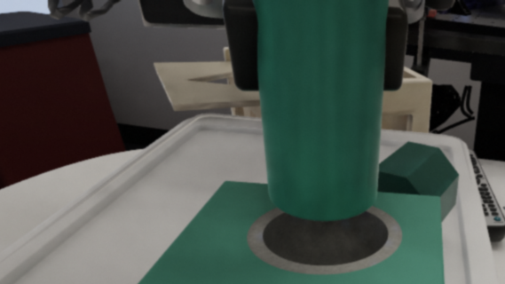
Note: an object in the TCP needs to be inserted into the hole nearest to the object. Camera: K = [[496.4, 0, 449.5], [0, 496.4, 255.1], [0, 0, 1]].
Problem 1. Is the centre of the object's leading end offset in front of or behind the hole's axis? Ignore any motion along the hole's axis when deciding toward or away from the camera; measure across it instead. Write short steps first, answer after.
Bottom at (324, 192), hole at (327, 231)
Gap along the axis ≈ 10.8 mm
Pushed straight in, it lands at (325, 226)
Its miss has a component of 5.4 px away from the viewer
Scale that way ≈ 1.71 px/mm
Offset = 5.4 / 1.71 = 3.2 mm
Final answer: Behind
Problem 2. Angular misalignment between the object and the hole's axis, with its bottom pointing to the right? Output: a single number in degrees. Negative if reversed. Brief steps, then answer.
Bottom at (324, 192)
30 mm back along its center line: (322, 86)
If it were straight, that would be at (319, 82)
The difference has a component of 2.3 px to the right
At about 4.21 px/mm, that's 2.3 / 4.21 = 0.5 mm
Its upper end leans asin(0.5 / 30) = 1° that way, so its bottom points to the left
Final answer: -1
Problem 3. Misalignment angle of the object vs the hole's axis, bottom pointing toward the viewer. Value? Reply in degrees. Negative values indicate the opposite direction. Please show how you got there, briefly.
If it were straight, the object would be seen about 65° from end-on
It's seen about 59° from end-on
Its upper end leans 65 - 59 = 6° toward the viewer, so its bottom points away from the viewer
Final answer: -6
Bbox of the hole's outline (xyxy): [262, 204, 388, 265]
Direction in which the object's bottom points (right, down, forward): [-0.14, 0.79, 0.60]
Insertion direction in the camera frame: [-0.10, 0.84, 0.53]
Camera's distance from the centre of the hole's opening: 14.6 cm
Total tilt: 6°
